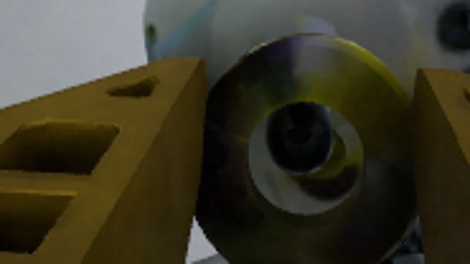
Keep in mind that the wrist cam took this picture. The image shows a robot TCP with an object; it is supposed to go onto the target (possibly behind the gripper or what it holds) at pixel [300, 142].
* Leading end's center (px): (303, 152)
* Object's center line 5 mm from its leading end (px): (302, 163)
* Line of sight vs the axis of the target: 22.2°
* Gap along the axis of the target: 4.2 mm
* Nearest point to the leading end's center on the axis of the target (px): (302, 153)
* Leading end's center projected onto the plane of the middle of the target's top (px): (301, 141)

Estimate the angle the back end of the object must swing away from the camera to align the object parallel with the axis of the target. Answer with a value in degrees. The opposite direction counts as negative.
5.3

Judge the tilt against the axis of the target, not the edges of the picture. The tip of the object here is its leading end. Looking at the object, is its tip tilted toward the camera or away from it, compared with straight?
away

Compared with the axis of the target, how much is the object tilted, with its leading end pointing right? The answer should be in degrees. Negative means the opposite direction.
4.1

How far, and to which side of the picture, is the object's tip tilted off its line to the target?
4.1° to the right
